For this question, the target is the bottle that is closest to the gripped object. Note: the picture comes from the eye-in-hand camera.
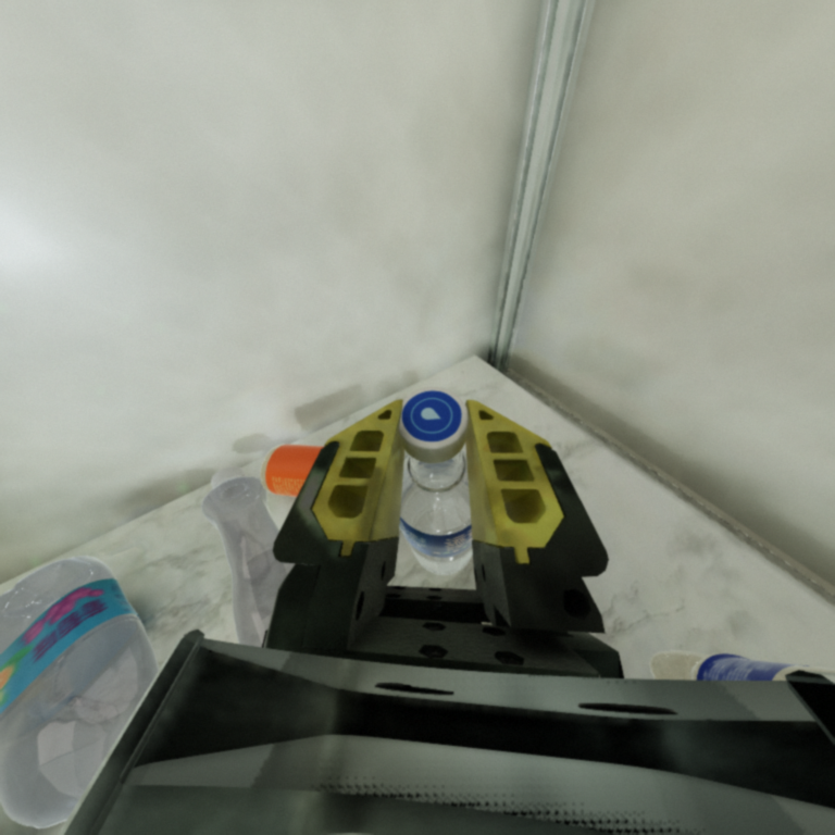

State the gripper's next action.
Tilt the gripped object's back end 10 deg away from the viewer, pivoting on its leading end. Shift the gripped object 0.0027 m toward the viewer. Then slide it straight on.
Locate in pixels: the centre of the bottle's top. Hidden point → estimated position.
x=435, y=448
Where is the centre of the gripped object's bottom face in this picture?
x=432, y=431
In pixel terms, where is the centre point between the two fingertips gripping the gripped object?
x=432, y=405
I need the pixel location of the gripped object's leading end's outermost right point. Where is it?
x=466, y=429
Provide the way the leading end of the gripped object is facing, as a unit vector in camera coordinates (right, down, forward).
[0.09, 0.51, 0.86]
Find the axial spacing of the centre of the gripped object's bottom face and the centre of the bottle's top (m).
0.0101
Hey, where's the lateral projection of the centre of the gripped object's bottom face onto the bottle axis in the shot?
x=434, y=436
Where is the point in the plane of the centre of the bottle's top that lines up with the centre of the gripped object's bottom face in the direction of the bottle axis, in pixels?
x=433, y=444
